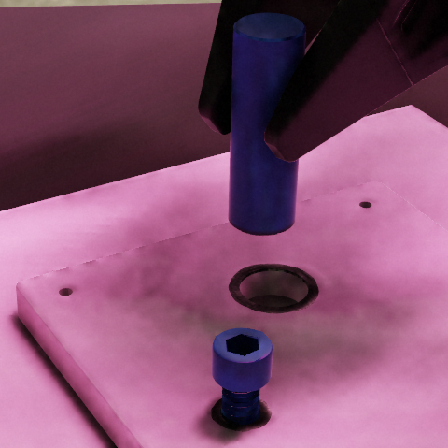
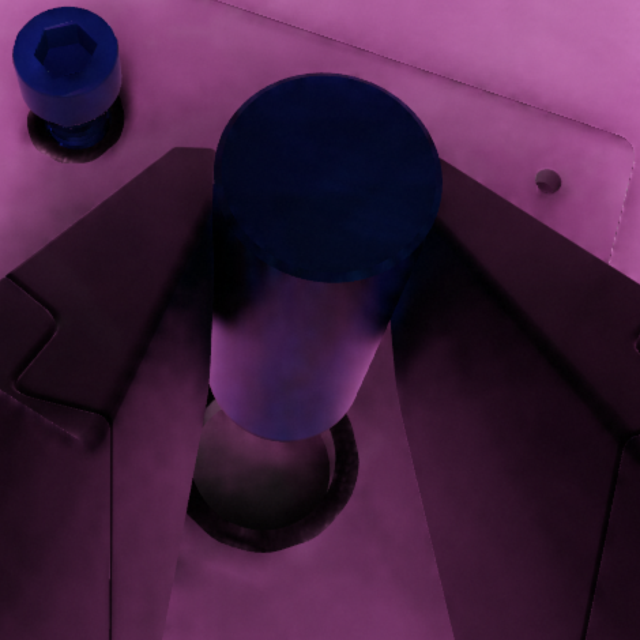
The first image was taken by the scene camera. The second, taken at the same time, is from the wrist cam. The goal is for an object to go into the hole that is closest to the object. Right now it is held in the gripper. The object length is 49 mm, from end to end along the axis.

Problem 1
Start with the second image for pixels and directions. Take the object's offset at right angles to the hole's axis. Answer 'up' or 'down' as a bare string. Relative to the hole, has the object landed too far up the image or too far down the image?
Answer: up

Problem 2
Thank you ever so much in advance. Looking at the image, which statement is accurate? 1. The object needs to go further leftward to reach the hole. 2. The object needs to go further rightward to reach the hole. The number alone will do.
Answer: 1

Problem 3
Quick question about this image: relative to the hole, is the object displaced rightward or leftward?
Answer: It's displaced rightward.

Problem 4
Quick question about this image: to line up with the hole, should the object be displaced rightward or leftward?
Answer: It should be displaced leftward.
